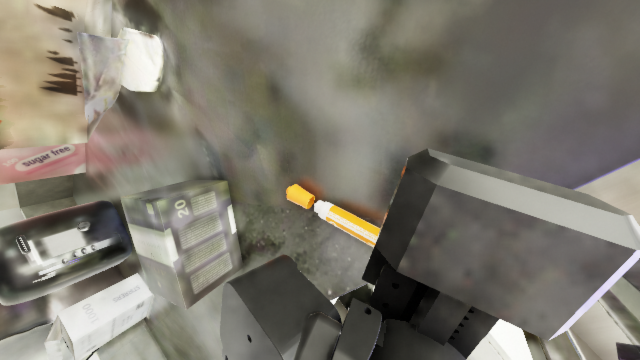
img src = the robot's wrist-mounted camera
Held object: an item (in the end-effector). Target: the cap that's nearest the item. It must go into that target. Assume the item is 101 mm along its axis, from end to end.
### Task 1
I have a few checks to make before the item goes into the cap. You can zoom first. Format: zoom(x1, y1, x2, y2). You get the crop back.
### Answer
zoom(270, 150, 370, 250)
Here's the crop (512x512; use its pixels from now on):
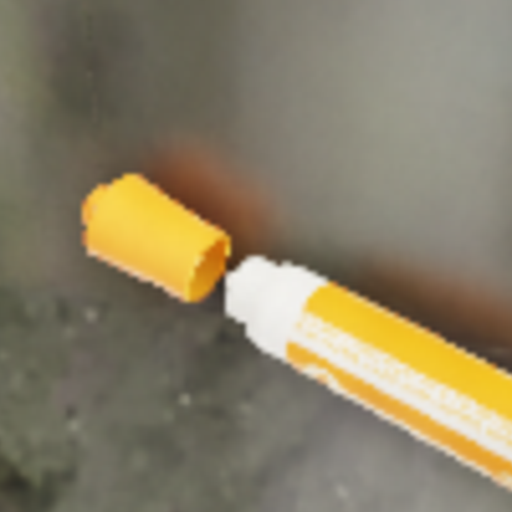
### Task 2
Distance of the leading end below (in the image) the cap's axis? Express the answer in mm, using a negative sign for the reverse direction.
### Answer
-0.3
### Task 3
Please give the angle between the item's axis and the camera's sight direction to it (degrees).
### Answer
65 deg
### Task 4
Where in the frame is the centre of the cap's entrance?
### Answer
[208, 268]
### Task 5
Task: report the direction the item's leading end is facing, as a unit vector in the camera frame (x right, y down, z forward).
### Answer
[-0.81, -0.38, 0.45]
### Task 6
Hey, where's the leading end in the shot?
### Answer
[227, 277]
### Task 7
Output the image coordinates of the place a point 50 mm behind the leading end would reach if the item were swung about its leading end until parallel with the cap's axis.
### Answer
[457, 408]
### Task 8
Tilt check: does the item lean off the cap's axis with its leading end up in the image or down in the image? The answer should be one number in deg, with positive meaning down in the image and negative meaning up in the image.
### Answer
1
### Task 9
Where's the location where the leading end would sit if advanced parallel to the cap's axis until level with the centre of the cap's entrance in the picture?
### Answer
[209, 267]
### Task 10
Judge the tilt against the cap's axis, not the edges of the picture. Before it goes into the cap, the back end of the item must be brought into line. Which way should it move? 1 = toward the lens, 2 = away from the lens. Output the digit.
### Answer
2
